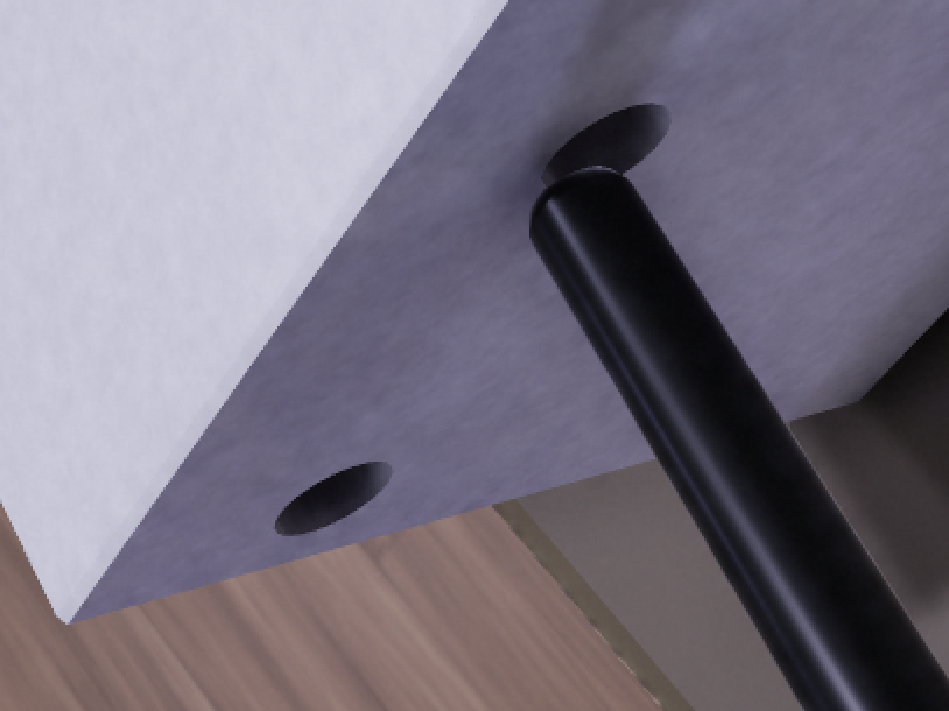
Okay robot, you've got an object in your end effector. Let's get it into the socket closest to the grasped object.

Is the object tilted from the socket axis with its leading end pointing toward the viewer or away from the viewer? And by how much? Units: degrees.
Away, 8 deg
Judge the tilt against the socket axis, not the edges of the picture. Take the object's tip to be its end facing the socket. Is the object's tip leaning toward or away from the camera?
It's leaning away from the camera.
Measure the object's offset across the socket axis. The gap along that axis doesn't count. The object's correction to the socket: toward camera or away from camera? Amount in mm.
Away from camera, 0.7 mm.
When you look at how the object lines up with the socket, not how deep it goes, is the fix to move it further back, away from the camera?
Yes
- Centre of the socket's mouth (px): (606, 150)
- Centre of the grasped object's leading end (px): (570, 195)
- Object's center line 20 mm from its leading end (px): (823, 607)
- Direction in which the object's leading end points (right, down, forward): [-0.51, -0.72, 0.47]
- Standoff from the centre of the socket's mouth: 1.2 mm
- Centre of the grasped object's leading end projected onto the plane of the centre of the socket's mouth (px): (556, 172)
